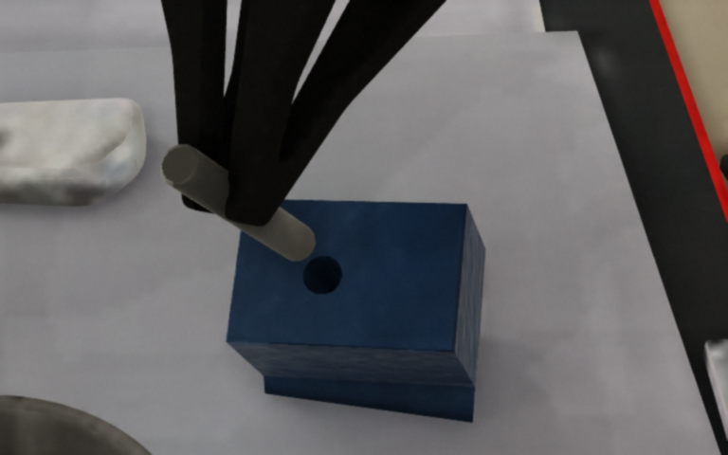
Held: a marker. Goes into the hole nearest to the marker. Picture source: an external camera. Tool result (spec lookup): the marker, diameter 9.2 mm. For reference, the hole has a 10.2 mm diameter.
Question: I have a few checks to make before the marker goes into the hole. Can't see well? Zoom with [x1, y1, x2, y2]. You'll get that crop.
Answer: [240, 180, 380, 320]
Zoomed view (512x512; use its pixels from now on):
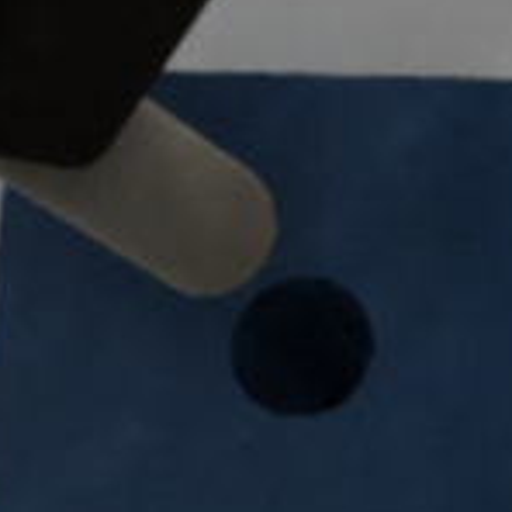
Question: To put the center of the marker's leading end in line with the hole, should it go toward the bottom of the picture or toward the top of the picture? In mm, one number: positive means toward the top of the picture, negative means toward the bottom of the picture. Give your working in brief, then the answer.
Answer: Leading end at (215, 231), hole at (301, 346)
Gap along the axis ≈ 20.9 mm
Pushed straight in, it lands at (289, 329)
Its miss has a component of 17.3 px toward the top of the picture
Scale that way ≈ 13.87 px/mm
Offset = 17.3 / 13.87 = 1.2 mm
So: -1.2
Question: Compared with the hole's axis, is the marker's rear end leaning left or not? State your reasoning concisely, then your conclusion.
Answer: Leading end at (215, 231)
10 mm back along its center line: (157, 193)
If it were straight, that would be at (177, 181)
The difference has a component of 19.8 px left
At about 15.29 px/mm, that's 19.8 / 15.29 = 1.3 mm
Its rear end leans asin(1.3 / 10) = 7° that way, so its leading end points right
So: yes
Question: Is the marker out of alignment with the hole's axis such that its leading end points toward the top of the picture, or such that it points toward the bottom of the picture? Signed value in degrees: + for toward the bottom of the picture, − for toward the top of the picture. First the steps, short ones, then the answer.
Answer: Leading end at (215, 231)
10 mm back along its center line: (157, 193)
If it were straight, that would be at (177, 181)
The difference has a component of 10.7 px toward the bottom of the picture
At about 14.82 px/mm, that's 10.7 / 14.82 = 0.7 mm
Its rear end leans asin(0.7 / 10) = 4° that way, so its leading end points toward the top of the picture
So: -4
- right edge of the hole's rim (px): (374, 341)
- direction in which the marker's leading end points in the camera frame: [0.33, 0.25, 0.91]
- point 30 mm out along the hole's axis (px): (193, 203)
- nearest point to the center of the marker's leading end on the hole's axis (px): (228, 248)
